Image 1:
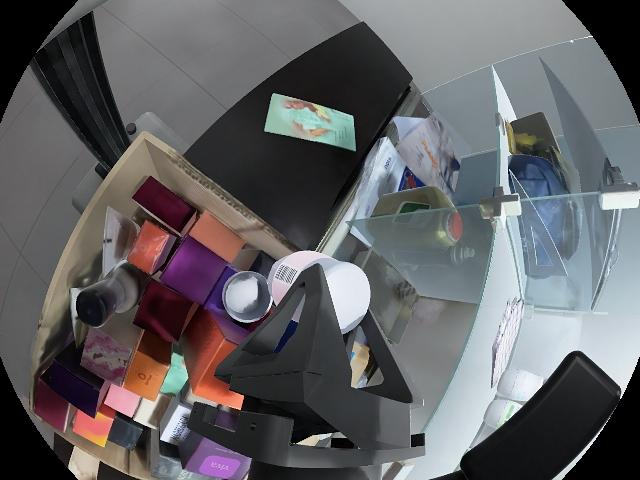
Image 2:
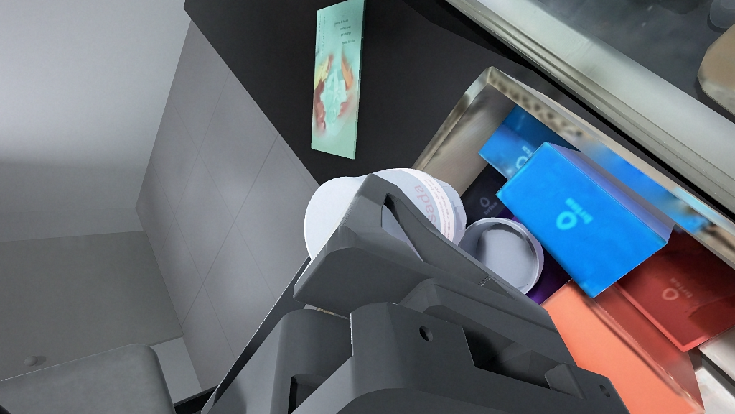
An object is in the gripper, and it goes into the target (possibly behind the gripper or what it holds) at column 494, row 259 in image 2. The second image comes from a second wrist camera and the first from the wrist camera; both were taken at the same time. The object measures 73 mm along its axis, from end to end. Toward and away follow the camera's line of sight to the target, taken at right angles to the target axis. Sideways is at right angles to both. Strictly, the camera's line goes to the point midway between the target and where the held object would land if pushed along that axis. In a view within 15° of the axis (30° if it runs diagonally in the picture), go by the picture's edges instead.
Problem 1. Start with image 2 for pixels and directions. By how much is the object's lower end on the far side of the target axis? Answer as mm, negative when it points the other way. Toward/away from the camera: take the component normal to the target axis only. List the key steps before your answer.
Image 2: leading end at [427, 218], target at [494, 259]
Image 1: leading end at [292, 280], target at [248, 297]
Let g be the gap along the axis, d the offset away from image 2's camera, and s the offset downward in image 2
s ≈ -32.7 mm
In image 2 it looks 23.5 mm out along the axis: 0.41 g + 0.9 d + 0.15 s = 23.5
In image 1 it looks 21.3 mm out along the axis: 0.33 g - 0.86 d - 0.4 s = 21.3
Solving: g = 49.0 mm, d = 9.2 mm
So: 9.2
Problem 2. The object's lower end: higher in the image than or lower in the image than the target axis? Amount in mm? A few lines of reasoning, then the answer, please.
Leading end at [427, 218], target at [494, 259]
Gap along the axis ≈ 49.2 mm
Pushed straight in, it lands at [467, 213]
Its miss has a component of 51.1 px up in the image
Scale that way ≈ 1.56 px/mm
Offset = 51.1 / 1.56 = 32.8 mm
So: 32.8 mm higher
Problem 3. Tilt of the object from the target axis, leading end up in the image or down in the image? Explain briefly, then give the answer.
Leading end at [427, 218]
30 mm back along its center line: [397, 223]
If it were straight, that would be at [395, 222]
The difference has a component of 1.9 px down in the image
At about 2.0 px/mm, that's 1.9 / 2.0 = 1.0 mm
Its rear end leans asin(1.0 / 30) = 2° that way, so its leading end points up in the image
So: up
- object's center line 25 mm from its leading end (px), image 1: [306, 286]
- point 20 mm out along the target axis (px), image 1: [254, 301]
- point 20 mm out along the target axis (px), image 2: [480, 264]
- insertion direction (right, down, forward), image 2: [0.66, -0.04, 0.75]
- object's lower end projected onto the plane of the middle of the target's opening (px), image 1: [272, 274]
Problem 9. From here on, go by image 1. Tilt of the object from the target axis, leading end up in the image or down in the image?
up
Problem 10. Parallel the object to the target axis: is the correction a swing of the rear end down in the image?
no
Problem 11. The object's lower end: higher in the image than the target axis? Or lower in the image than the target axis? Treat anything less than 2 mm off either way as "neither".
higher
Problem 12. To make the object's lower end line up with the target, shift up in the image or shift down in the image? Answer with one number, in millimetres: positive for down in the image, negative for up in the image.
31.8
